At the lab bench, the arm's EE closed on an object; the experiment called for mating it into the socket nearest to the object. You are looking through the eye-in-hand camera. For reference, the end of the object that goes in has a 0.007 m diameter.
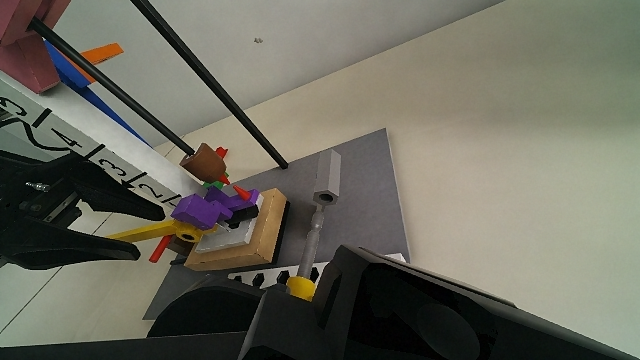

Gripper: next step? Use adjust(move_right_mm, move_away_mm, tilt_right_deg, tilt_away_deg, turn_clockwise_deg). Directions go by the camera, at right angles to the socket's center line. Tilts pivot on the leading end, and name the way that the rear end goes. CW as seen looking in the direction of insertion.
adjust(2.9, -2.7, 6, 4, 0)
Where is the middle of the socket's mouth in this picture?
(325, 198)
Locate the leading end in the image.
(319, 212)
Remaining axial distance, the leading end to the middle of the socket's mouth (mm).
10 mm
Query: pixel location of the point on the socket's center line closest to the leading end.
(324, 210)
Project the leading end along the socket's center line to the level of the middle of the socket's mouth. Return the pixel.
(320, 200)
